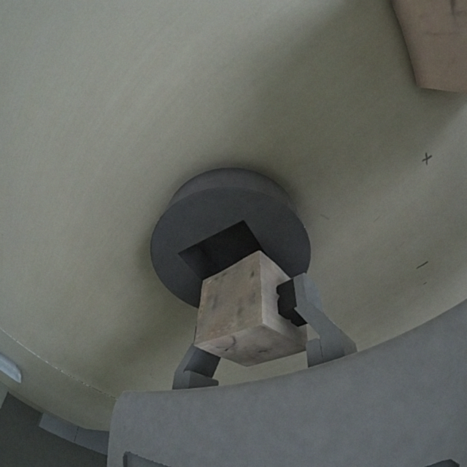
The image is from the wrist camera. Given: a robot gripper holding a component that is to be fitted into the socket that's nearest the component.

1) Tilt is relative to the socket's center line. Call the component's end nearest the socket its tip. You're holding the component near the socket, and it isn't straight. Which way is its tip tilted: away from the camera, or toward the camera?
toward
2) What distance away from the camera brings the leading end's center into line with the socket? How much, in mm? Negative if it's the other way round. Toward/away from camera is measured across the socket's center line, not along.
-7.4
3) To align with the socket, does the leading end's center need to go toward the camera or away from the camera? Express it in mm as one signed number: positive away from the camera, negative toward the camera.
-7.4
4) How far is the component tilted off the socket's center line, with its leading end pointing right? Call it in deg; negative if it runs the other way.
1
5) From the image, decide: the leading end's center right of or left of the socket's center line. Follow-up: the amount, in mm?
Right, 13.0 mm
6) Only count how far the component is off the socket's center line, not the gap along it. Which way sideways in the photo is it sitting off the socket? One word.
right
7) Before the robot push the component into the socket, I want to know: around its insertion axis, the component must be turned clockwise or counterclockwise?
Clockwise
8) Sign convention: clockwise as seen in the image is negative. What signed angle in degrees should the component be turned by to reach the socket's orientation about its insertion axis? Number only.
-10
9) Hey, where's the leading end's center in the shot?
[252, 283]
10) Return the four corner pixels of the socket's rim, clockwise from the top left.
[177, 253], [243, 219], [279, 274], [218, 299]
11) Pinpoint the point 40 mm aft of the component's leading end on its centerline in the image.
[253, 349]
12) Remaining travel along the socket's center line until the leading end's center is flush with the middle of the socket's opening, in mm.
8.1 mm
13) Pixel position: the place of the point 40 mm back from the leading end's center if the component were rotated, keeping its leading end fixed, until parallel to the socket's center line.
[254, 344]
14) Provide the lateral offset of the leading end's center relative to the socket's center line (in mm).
15.0 mm
